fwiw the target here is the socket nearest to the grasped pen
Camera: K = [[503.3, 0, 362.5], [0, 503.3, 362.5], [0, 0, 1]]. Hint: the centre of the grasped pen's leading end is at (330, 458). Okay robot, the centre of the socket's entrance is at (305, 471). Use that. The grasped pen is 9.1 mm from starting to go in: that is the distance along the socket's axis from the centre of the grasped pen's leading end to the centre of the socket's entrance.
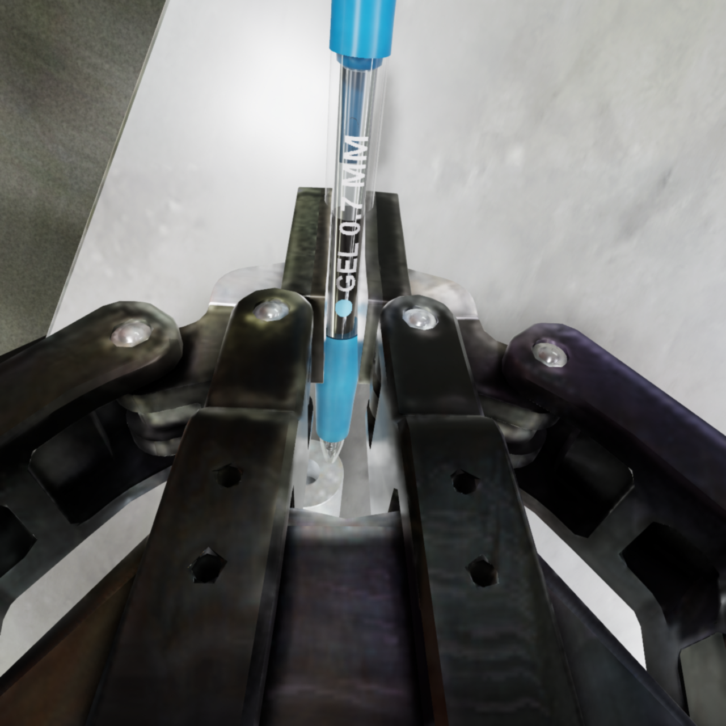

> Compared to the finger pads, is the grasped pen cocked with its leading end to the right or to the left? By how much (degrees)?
0°

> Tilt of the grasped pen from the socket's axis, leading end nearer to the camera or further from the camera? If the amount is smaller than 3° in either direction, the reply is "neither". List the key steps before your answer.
Leading end at (330, 458)
50 mm back along its center line: (339, 338)
If it were straight, that would be at (336, 354)
The difference has a component of 17.2 px further from the camera
At about 3.0 px/mm, that's 17.2 / 3.0 = 5.7 mm
Its back end leans asin(5.7 / 50) = 7° that way, so its leading end points nearer to the camera
So: nearer

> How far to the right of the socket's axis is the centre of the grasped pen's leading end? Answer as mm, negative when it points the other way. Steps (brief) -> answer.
Leading end at (330, 458), socket at (305, 471)
Gap along the axis ≈ 9.1 mm
Pushed straight in, it lands at (329, 472)
Its miss has a component of 24.3 px to the right
Scale that way ≈ 3.03 px/mm
Offset = 24.3 / 3.03 = 8.0 mm
So: 8.0

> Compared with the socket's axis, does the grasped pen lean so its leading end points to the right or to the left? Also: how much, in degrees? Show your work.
Leading end at (330, 458)
50 mm back along its center line: (339, 338)
If it were straight, that would be at (336, 354)
The difference has a component of 3.0 px to the right
At about 4.06 px/mm, that's 3.0 / 4.06 = 0.7 mm
Its back end leans asin(0.7 / 50) = 1° that way, so its leading end points to the left
So: left, 1°

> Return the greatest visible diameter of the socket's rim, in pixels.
29 px

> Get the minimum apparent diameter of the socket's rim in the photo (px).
26 px

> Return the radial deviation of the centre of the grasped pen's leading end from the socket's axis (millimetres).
8.0 mm
